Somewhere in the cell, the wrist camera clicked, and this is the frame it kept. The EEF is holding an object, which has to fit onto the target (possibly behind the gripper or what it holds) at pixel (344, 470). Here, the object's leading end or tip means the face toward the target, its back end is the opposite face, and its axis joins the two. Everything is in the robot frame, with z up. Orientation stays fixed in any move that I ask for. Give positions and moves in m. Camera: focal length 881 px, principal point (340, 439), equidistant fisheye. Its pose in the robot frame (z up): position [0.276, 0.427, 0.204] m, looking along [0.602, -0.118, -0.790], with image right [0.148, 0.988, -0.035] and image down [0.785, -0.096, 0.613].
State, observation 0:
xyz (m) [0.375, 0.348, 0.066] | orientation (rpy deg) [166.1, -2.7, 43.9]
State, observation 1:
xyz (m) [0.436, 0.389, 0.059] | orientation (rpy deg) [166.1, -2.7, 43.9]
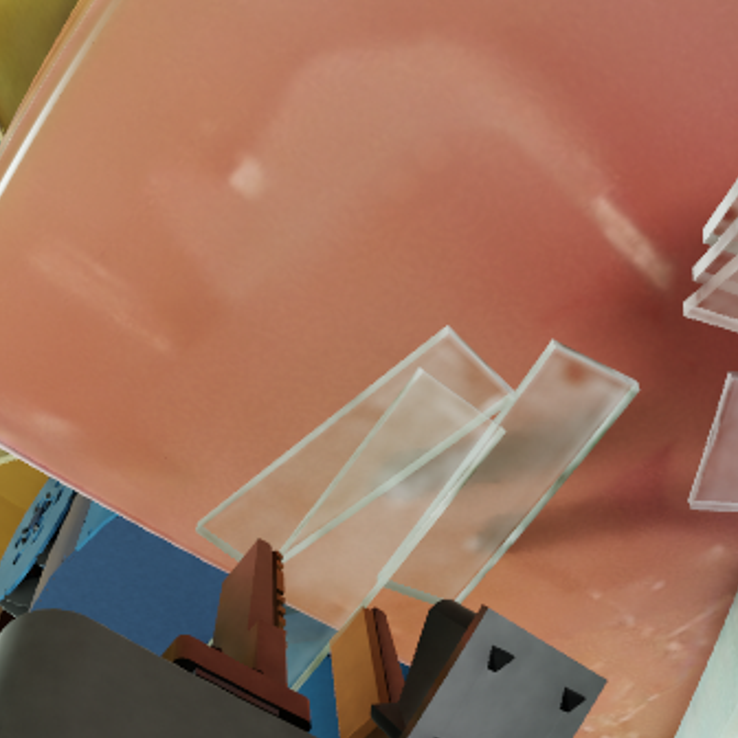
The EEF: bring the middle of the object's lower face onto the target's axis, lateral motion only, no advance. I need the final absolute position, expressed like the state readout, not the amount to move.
[0.428, 0.390, 0.059]
